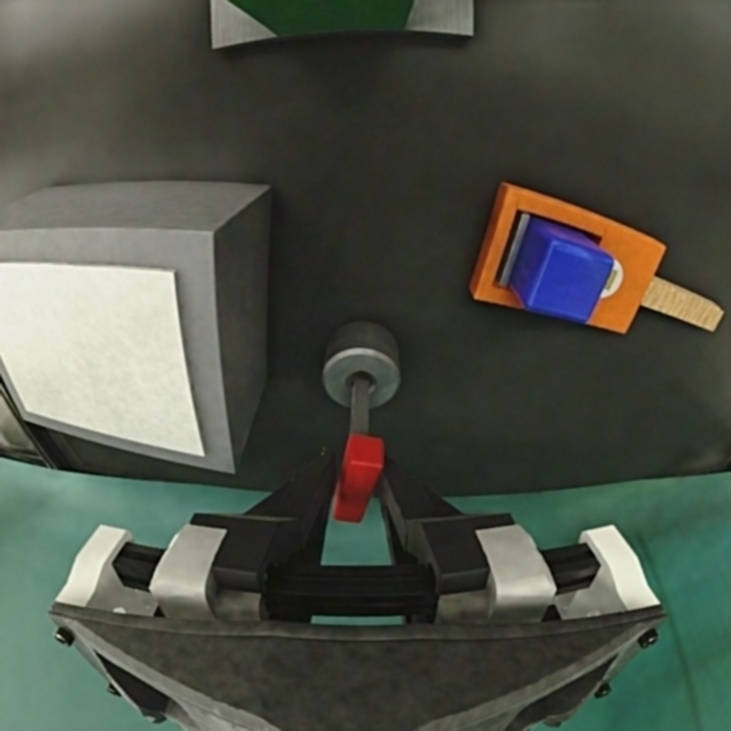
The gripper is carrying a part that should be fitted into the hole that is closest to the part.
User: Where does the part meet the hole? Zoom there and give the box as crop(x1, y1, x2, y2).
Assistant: crop(310, 340, 410, 440)
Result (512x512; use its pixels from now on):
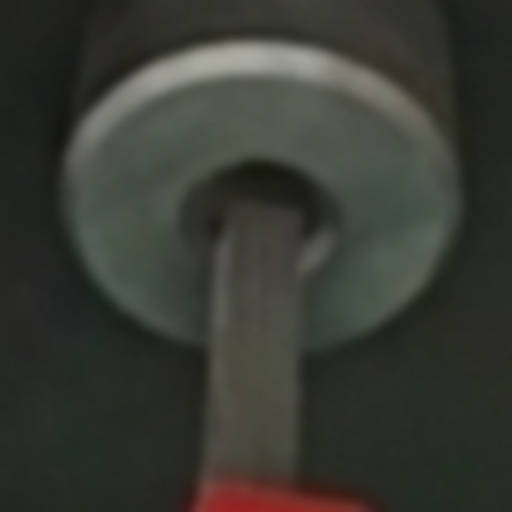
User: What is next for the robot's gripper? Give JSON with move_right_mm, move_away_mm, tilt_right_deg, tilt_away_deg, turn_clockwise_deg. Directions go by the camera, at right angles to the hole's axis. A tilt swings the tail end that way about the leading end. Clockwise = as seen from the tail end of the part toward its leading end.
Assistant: {"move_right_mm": -0.2, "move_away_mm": -0.2, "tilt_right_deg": 0, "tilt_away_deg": 1, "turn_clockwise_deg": 0}
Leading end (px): (261, 228)
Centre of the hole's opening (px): (259, 221)
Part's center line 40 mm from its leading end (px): (247, 503)
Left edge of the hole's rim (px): (183, 217)
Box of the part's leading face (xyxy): [218, 194, 304, 262]
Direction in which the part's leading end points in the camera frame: [0.02, -0.60, 0.80]
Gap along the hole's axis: 1.0 mm
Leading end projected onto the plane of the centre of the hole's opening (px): (261, 223)
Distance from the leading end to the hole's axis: 0.3 mm
